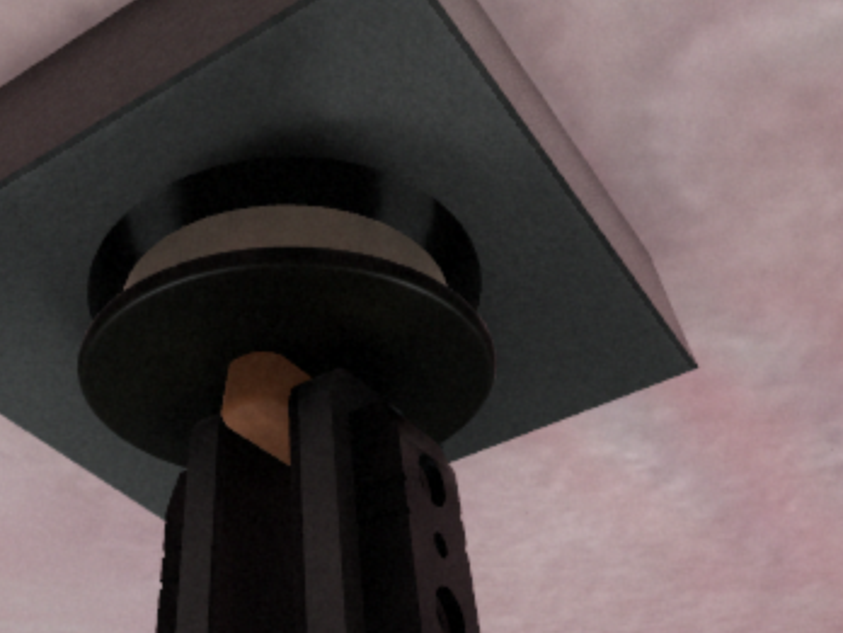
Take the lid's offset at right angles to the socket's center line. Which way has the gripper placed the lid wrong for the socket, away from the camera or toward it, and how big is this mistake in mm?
Toward the camera, 2.5 mm.
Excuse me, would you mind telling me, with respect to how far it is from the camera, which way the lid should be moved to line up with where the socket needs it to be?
Farther from the camera
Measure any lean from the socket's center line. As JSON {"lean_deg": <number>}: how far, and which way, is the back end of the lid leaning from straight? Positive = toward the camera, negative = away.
{"lean_deg": -5}
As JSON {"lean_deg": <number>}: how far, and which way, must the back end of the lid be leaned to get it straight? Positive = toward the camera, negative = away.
{"lean_deg": 5}
